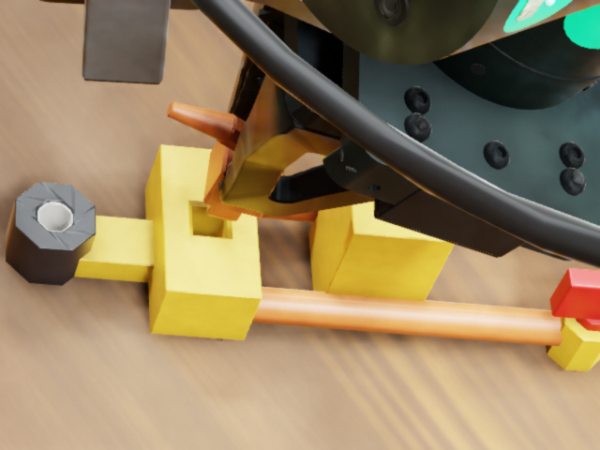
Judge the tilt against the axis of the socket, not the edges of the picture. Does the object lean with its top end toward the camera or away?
toward
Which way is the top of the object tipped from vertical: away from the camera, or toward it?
toward
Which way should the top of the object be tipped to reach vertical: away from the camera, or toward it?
away
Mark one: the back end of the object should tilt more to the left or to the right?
left
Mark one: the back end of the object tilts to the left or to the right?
right
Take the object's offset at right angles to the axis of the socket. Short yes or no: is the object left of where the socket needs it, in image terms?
No
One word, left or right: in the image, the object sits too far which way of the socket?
right
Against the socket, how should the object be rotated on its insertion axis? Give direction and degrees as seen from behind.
Anticlockwise 8°
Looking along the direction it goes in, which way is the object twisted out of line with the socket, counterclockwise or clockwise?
It's twisted 8° clockwise out of line.
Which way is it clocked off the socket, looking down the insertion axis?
Clockwise
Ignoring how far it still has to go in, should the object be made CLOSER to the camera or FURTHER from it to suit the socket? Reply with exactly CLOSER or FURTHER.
CLOSER
